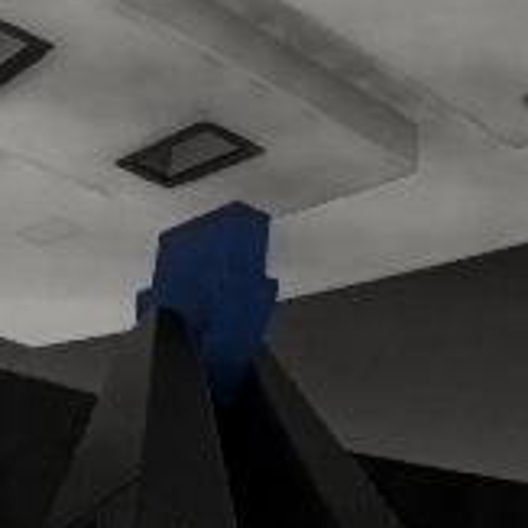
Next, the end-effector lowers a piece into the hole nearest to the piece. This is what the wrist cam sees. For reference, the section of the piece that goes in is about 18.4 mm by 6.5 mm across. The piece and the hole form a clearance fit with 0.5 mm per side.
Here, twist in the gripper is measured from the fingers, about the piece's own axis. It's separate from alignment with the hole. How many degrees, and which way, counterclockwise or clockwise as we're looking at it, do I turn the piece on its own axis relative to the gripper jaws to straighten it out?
7 degrees counterclockwise
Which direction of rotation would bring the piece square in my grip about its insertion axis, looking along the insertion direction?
Counterclockwise
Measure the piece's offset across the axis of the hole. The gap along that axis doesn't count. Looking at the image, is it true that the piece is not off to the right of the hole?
No
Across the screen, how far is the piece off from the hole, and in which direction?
5.5 mm to the right
